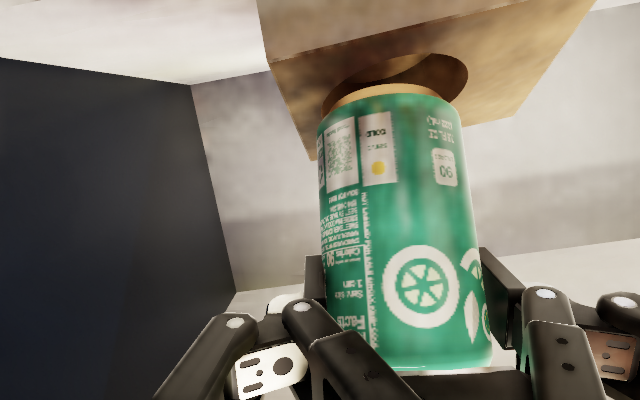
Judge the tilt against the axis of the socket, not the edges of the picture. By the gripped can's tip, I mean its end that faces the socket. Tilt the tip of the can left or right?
Left
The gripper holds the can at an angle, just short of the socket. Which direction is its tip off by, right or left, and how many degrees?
Right, 8 degrees
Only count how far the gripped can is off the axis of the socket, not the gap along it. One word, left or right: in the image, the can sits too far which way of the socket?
left
